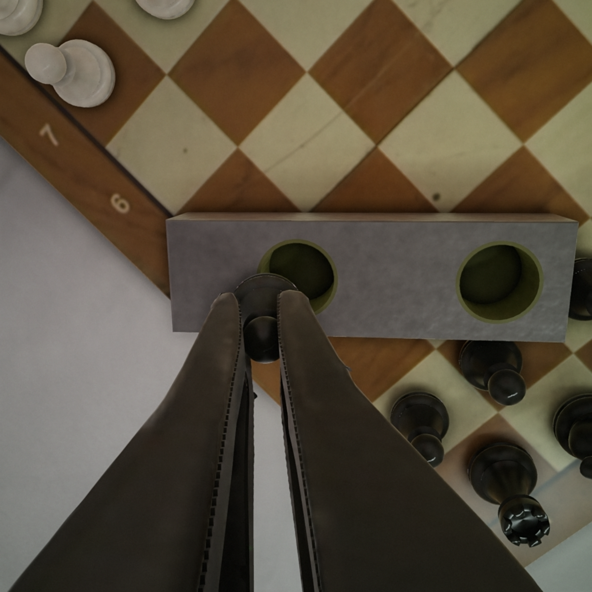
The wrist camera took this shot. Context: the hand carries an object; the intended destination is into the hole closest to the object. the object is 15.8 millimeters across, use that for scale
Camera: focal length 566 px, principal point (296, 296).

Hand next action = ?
Swing the object's back end 8° left, pivoting on its leading end. Shift the object 5.0 mm right and 3.2 mm up in the image. Then slide it straight in.
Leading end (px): (266, 307)
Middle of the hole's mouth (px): (296, 279)
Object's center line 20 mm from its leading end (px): (265, 340)
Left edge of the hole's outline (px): (259, 279)
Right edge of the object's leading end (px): (303, 307)
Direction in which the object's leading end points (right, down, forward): [-0.03, -0.27, 0.96]
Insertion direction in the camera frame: [0.11, -0.24, 0.96]
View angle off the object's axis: 17°

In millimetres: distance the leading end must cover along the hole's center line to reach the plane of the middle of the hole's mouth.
Unclear from nearly end-on: roughly 8 to 22 mm. A side view would help.
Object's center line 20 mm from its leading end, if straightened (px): (249, 336)
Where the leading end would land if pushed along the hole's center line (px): (276, 292)
